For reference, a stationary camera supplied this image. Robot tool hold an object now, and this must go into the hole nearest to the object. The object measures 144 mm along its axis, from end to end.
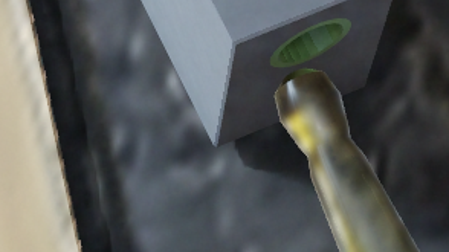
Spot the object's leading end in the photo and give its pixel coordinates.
(295, 74)

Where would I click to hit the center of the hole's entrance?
(310, 43)

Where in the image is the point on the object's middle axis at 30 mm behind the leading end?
(367, 233)

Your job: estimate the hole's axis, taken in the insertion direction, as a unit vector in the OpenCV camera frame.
[-0.41, -0.84, 0.35]

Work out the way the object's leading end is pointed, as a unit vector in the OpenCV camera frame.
[-0.37, -0.88, 0.31]

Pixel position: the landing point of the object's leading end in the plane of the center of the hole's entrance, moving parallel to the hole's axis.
(285, 54)

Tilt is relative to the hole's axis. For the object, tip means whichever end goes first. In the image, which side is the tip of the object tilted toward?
Right

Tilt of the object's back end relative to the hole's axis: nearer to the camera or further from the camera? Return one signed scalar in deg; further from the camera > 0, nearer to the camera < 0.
3

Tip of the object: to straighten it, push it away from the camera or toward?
Away
